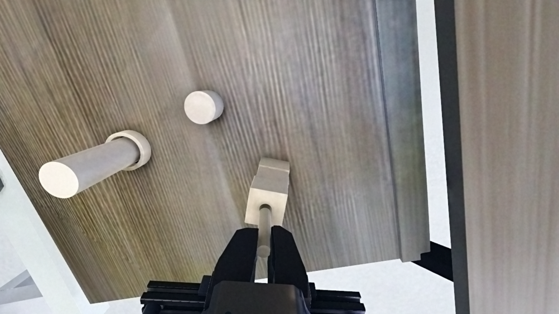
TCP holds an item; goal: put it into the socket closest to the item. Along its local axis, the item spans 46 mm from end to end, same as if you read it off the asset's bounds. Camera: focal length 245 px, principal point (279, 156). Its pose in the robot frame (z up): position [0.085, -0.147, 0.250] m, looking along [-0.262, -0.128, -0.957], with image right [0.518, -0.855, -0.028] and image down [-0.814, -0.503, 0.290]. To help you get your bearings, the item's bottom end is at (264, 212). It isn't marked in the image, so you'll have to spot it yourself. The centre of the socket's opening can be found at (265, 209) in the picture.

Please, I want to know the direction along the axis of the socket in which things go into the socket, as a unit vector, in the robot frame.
[0.00, 0.00, -1.00]

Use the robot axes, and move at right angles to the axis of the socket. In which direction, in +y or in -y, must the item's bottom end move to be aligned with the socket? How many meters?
+y, 0.0006 m

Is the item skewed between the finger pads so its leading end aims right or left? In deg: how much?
0°

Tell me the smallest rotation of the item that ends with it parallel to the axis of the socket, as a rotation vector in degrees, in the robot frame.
[-3, -3, 0]

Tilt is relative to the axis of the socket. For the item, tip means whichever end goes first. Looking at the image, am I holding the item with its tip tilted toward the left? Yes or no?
Yes

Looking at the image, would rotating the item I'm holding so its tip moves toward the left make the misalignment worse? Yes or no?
Yes

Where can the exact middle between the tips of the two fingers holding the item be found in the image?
(263, 241)

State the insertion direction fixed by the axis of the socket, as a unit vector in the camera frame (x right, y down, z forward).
[0.03, -0.29, 0.96]

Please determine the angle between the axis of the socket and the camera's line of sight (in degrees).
29°

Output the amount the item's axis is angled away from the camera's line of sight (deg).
28°

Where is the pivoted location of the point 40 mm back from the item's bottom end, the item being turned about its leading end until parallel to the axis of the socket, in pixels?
(259, 246)

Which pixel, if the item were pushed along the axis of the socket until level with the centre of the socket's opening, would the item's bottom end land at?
(264, 211)
